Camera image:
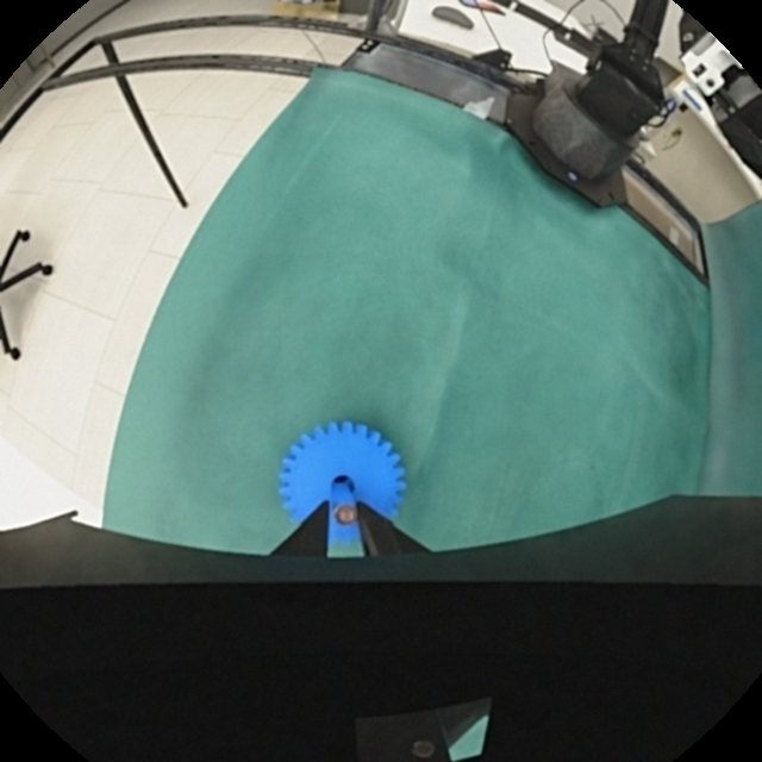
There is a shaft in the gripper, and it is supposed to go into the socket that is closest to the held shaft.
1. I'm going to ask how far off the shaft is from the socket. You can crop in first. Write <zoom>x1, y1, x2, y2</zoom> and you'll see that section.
<zoom>270, 440, 390, 560</zoom>
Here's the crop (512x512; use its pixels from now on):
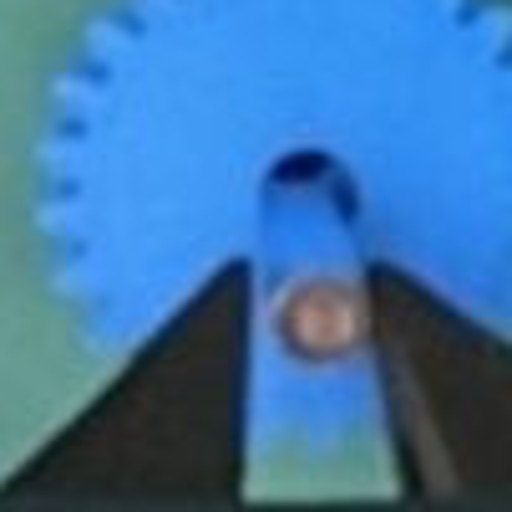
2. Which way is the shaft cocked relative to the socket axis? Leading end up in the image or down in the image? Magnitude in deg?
1.2° up
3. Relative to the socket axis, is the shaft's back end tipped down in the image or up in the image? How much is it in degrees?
1.2° down
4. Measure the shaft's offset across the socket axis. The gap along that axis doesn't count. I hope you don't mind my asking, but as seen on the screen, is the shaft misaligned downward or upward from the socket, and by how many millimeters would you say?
Downward, 3 mm
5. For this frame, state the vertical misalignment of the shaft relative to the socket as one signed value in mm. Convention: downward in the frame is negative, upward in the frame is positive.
-3 mm
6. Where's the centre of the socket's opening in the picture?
(309, 196)
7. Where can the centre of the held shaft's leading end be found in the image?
(297, 220)
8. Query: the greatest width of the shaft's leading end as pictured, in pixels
82
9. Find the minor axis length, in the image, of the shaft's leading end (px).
78
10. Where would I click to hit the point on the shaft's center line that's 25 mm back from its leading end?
(308, 264)
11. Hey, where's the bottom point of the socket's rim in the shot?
(310, 241)
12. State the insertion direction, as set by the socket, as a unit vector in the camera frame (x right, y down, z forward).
[-0.17, 0.12, 0.98]
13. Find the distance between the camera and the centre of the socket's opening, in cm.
21.1 cm
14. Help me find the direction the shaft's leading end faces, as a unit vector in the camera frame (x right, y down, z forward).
[-0.18, 0.10, 0.98]
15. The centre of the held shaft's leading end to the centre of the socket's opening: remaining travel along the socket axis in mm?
Hard to tell from nearly end-on: about 0 to 4 mm. A look from the side would help.
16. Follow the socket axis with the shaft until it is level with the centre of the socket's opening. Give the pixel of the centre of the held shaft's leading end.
(297, 219)
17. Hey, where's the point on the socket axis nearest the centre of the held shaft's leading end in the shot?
(310, 197)
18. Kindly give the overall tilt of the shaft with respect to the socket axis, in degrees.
1.2
